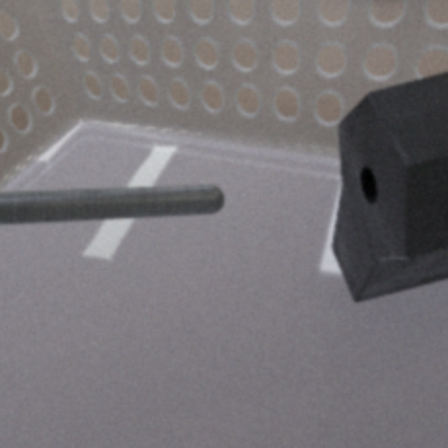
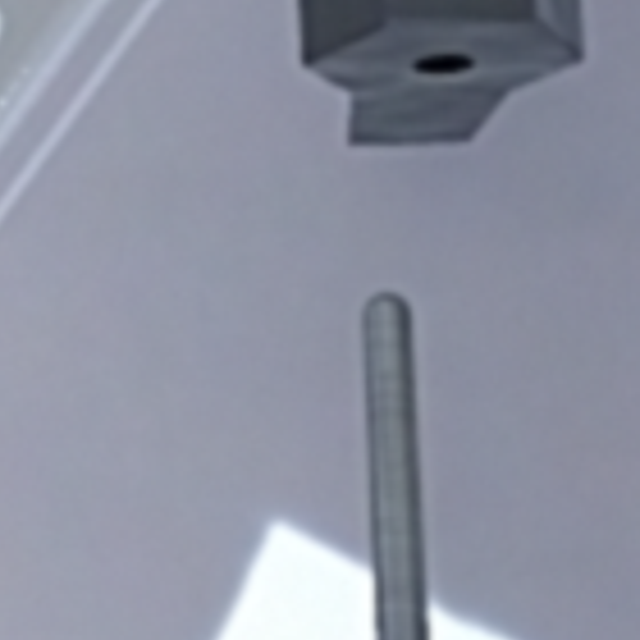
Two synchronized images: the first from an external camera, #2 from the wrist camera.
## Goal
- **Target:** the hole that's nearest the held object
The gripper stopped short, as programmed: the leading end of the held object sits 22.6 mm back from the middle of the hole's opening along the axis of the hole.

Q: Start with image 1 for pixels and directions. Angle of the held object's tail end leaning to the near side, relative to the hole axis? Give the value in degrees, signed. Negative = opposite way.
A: 12.8

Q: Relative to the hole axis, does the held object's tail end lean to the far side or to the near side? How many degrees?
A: 12.8 degrees to the near side

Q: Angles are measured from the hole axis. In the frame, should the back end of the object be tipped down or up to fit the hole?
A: down

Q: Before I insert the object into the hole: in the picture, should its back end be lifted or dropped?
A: Dropped

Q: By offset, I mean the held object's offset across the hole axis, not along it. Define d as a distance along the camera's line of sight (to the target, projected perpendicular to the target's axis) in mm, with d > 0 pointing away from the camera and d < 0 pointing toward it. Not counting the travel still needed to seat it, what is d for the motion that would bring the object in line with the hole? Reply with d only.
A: -5.9

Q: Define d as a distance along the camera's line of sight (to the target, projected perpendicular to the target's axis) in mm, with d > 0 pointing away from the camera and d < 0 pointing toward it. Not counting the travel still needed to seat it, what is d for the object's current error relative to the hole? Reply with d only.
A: 5.9
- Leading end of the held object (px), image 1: (223, 199)
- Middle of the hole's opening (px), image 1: (368, 185)
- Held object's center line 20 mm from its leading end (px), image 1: (105, 204)
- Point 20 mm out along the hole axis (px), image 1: (247, 216)
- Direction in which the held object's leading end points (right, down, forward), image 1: [0.97, -0.09, 0.23]
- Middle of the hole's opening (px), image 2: (443, 64)
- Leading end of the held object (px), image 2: (385, 294)
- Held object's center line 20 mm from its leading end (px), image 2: (395, 481)
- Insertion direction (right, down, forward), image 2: [-0.04, -0.99, 0.10]
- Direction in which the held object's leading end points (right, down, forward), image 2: [-0.03, -0.92, 0.38]
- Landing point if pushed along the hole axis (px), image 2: (375, 73)
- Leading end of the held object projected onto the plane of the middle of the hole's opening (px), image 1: (351, 165)

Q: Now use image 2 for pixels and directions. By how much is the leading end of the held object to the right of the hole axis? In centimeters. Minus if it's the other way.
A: -0.69

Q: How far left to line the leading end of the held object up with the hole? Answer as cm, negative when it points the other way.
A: -0.69
